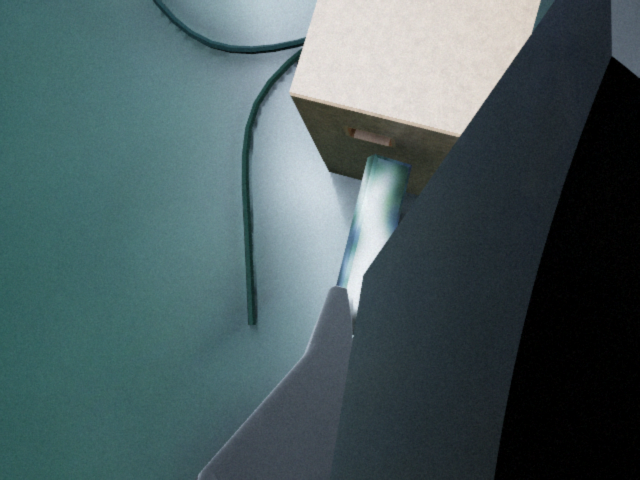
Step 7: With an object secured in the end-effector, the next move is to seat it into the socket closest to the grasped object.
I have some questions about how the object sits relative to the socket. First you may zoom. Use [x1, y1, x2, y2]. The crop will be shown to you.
[280, 110, 490, 320]
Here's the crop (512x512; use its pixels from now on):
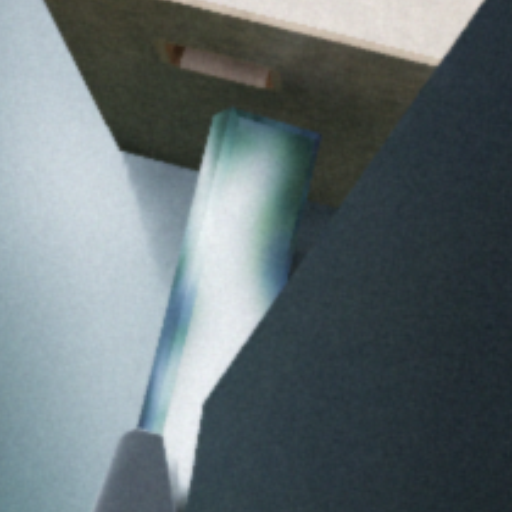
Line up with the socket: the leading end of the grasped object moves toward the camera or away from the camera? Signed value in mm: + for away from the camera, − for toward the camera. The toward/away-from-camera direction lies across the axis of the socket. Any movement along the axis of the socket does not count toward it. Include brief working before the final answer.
Leading end at (268, 122), socket at (218, 66)
Gap along the axis ≈ 4.2 mm
Pushed straight in, it lands at (281, 79)
Its miss has a component of 4.5 px toward the camera
Scale that way ≈ 2.71 px/mm
Offset = 4.5 / 2.71 = 1.7 mm
So: +1.7
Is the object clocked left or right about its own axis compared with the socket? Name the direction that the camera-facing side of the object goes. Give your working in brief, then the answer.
Across its leading end, its midline runs from (224, 106) to (312, 138)
Matched to the socket, that would run from (221, 109) to (315, 134)
So it's rolled about 22° right
So: Right
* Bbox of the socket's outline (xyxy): [163, 41, 272, 90]
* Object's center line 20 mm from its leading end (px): (206, 327)
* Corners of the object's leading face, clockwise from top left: (212, 111), (235, 100), (326, 133), (299, 142)
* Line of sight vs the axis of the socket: 76°
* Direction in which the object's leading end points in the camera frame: [0.29, -0.95, 0.09]
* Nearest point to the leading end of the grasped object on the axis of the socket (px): (206, 108)
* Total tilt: 1°
